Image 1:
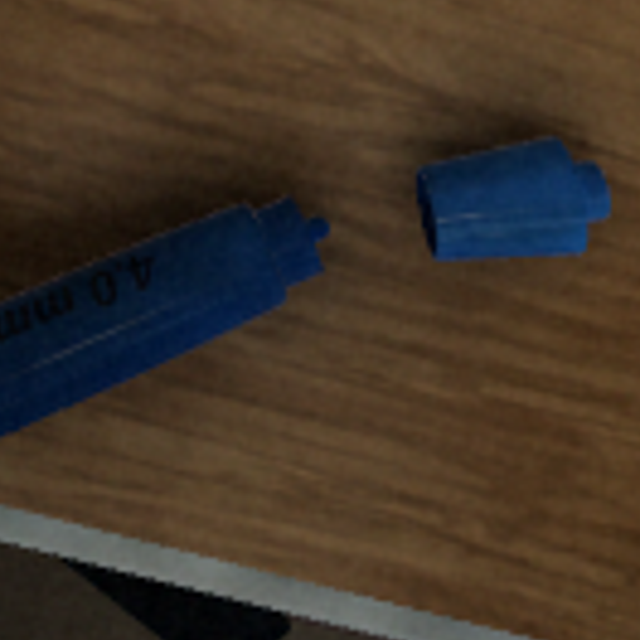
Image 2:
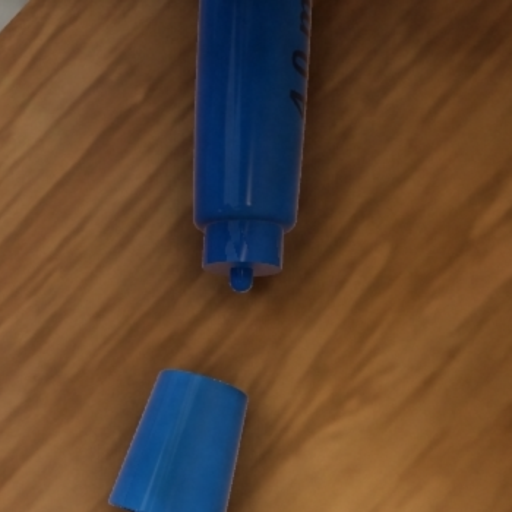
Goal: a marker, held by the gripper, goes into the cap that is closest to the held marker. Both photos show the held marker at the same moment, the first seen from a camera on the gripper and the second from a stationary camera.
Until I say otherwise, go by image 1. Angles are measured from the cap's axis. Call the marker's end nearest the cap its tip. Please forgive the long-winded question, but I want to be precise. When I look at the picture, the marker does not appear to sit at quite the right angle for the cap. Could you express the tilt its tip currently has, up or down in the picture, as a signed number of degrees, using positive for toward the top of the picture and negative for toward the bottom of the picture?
+15°
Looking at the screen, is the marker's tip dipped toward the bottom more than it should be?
No
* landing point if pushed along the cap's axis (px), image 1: [427, 209]
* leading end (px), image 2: [240, 292]
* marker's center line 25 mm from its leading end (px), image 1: [180, 288]
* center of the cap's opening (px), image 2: [204, 384]
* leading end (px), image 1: [328, 223]
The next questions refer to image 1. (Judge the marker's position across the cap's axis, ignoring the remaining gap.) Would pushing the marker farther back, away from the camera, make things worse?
No
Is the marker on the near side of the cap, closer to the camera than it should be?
Yes
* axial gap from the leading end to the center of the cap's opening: 15.4 mm
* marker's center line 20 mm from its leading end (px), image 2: [246, 168]
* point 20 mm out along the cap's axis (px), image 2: [238, 267]
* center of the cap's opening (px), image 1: [426, 212]
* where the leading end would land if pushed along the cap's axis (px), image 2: [213, 385]
